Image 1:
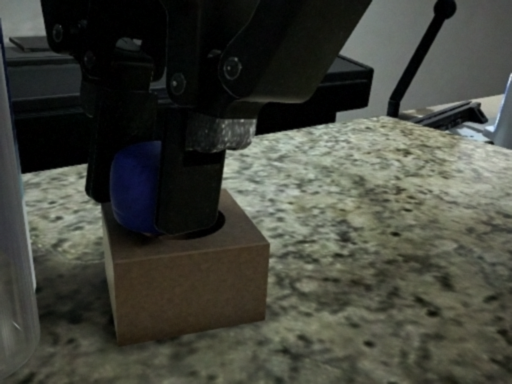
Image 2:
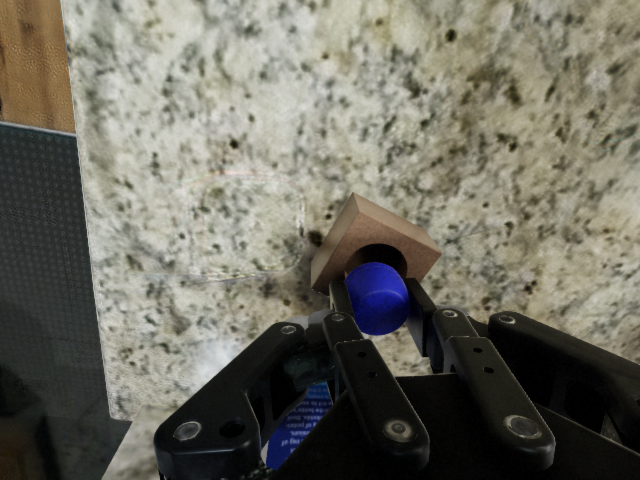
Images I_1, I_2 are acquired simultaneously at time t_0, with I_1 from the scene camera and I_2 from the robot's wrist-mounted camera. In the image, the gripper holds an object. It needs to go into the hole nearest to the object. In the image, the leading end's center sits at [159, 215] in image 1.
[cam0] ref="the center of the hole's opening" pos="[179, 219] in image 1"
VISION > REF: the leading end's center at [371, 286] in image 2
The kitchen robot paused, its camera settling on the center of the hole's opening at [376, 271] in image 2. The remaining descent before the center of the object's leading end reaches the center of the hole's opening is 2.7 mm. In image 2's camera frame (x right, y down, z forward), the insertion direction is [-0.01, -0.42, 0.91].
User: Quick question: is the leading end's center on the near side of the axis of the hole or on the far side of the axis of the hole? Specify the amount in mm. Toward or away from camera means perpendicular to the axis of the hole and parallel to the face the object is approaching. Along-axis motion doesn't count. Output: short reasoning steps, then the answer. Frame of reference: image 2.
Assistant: Image 2: leading end at [371, 286], hole at [376, 271]
Image 1: leading end at [159, 215], hole at [179, 219]
Let g be the gap along the axis, d the offset away from image 2's camera, and s the offset to the right in image 2
s ≈ -4.3 mm
In image 2 it looks 6.2 mm out along the axis: 0.52 g + 0.85 d + 0.02 s = 6.2
In image 1 it looks 1.4 mm out along the axis: 0.91 g - 0.36 d - 0.22 s = 1.4
Solving: g = 2.8 mm, d = 5.7 mm
=> far side, 5.7 mm
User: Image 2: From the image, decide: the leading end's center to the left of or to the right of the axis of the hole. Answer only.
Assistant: left
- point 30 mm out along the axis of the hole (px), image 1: [178, 136]
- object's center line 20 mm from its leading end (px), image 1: [158, 160]
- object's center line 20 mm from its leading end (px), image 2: [378, 310]
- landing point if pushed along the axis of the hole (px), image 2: [370, 283]
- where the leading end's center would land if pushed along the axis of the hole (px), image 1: [160, 222]
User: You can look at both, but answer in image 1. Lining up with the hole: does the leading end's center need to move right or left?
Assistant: right
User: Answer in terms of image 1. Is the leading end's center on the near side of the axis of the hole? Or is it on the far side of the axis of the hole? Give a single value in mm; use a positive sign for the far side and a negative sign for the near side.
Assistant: -2.5
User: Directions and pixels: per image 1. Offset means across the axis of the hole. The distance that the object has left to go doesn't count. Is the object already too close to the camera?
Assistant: Yes
